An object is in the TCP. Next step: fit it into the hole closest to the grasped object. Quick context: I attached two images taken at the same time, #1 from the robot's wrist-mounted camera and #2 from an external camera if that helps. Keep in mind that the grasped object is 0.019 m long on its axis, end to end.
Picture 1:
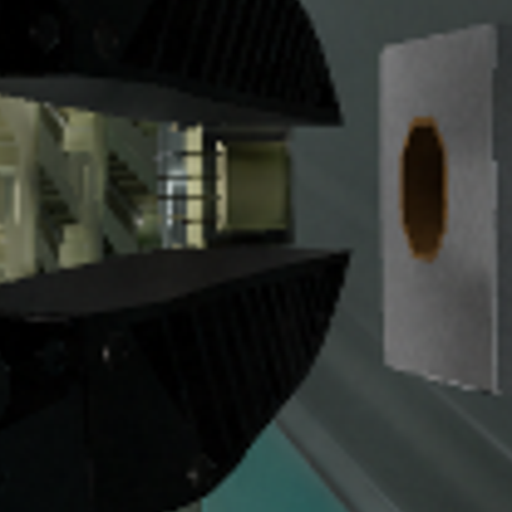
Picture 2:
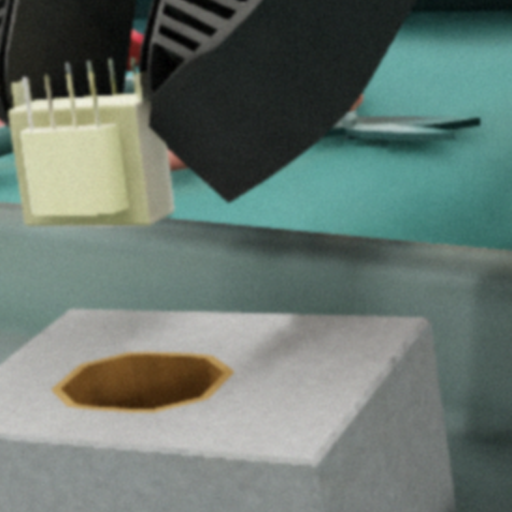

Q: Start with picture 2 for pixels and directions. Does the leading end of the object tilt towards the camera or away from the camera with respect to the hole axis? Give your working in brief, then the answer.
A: Leading end at [99, 220]
10 mm back along its center line: [87, 139]
If it were straight, that would be at [83, 141]
The difference has a component of 1.6 px away from the camera
At about 2.0 px/mm, that's 1.6 / 2.0 = 0.8 mm
Its tail end leans asin(0.8 / 10) = 5° that way, so its leading end points towards the camera
=> towards
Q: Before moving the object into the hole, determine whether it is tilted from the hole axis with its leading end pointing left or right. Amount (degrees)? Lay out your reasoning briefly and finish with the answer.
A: Leading end at [99, 220]
10 mm back along its center line: [87, 139]
If it were straight, that would be at [83, 141]
The difference has a component of 4.8 px right
At about 8.45 px/mm, that's 4.8 / 8.45 = 0.6 mm
Its tail end leans asin(0.6 / 10) = 3° that way, so its leading end points left
=> 3° left
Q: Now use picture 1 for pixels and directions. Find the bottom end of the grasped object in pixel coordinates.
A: [285, 186]
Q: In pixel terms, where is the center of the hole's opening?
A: [422, 188]
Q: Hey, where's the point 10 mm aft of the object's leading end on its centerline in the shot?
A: [222, 186]
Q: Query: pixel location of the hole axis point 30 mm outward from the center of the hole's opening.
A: [235, 190]
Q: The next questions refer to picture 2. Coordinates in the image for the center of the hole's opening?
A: [141, 380]
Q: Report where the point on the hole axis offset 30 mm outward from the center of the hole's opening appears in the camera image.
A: [96, 151]
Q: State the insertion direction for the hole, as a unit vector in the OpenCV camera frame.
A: [0.21, 0.94, 0.26]
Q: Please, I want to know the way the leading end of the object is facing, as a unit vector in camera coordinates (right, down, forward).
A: [0.15, 0.97, 0.19]
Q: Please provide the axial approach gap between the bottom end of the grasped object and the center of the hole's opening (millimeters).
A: 21.8
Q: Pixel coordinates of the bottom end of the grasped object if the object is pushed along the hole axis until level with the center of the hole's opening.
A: [131, 385]
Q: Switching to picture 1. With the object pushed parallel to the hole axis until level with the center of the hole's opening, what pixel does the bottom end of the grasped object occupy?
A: [418, 185]
